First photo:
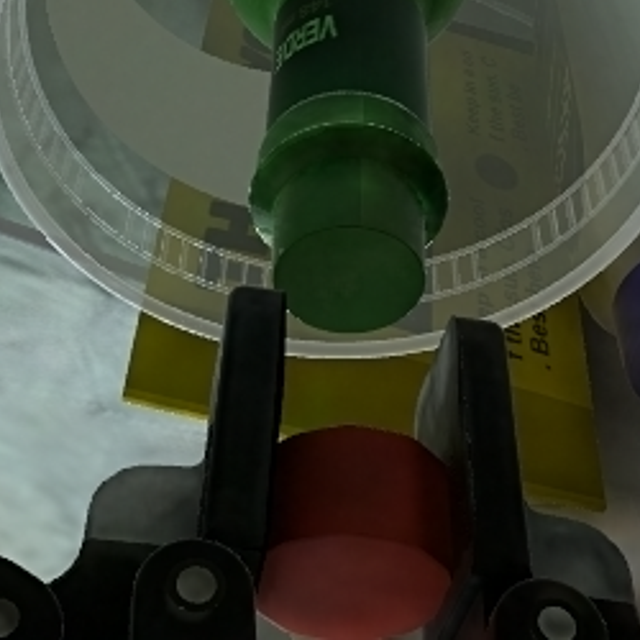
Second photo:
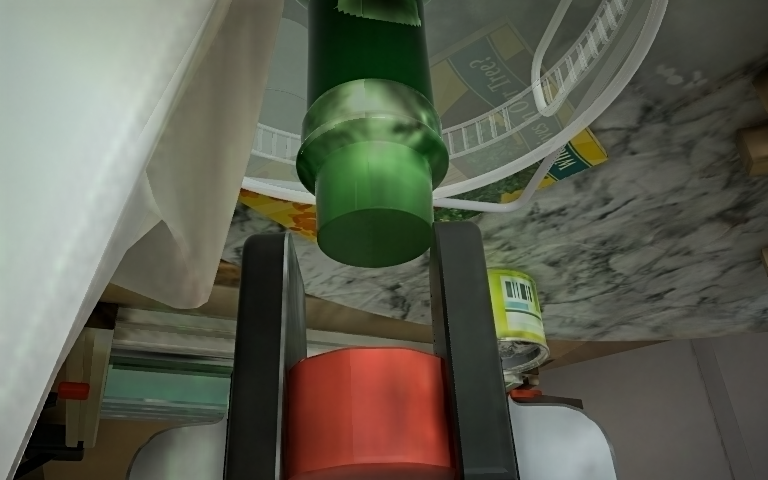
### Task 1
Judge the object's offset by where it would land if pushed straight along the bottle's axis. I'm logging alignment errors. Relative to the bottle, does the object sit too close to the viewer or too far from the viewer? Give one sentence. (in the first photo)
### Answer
It sits too far from the viewer.
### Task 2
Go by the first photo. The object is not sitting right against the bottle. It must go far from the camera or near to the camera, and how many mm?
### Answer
Near to the camera, by 7 mm.
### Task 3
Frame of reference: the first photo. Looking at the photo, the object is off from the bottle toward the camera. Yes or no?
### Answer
No
